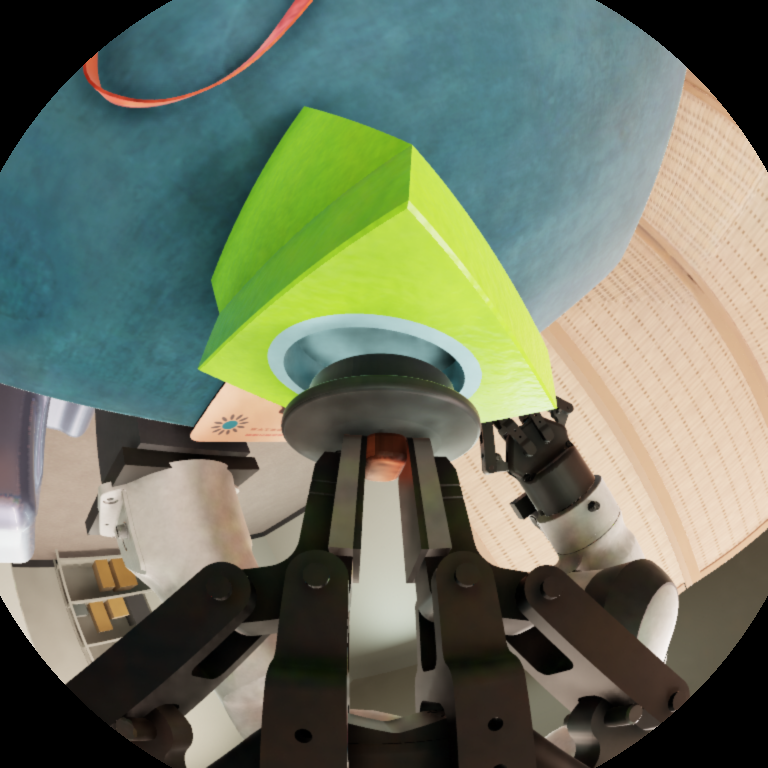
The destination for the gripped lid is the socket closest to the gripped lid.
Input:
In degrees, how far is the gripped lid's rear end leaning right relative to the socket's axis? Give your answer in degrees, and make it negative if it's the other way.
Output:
4

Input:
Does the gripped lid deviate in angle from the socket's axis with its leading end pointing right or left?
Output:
left

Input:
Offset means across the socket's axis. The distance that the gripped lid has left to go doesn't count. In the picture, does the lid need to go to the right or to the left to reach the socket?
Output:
It needs to go to the left.

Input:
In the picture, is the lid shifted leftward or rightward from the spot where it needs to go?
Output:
It's shifted rightward.

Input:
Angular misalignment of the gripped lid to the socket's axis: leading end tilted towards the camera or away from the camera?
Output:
away

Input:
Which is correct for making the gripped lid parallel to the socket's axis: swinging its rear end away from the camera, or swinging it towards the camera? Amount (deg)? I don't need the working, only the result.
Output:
away, 10°
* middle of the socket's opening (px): (372, 380)
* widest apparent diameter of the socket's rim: 182 px
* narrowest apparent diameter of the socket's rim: 83 px
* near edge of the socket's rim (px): (376, 328)
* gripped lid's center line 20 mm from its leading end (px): (380, 455)
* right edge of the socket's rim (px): (460, 390)
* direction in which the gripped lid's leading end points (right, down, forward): [0.01, -0.82, 0.58]
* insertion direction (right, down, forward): [0.09, -0.90, 0.42]
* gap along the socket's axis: 7 mm
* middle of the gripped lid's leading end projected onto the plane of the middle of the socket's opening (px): (383, 381)
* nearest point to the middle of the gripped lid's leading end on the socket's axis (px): (370, 399)
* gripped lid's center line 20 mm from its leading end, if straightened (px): (375, 458)
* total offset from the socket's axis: 4 mm
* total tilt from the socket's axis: 11°
